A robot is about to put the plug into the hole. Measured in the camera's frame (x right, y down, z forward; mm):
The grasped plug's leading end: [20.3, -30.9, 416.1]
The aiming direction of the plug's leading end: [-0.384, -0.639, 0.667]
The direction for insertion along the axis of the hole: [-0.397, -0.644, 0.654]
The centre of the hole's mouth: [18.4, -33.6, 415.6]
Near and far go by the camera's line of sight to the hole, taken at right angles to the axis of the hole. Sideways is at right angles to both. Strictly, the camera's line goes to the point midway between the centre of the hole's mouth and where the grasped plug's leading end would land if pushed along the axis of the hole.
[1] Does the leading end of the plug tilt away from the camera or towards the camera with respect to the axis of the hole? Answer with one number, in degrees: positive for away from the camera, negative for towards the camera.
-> 1

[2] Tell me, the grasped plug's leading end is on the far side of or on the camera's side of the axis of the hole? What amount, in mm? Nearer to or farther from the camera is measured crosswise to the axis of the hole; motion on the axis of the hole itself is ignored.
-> 2.6 mm to the far side

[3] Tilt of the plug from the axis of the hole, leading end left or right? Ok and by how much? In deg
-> 0°
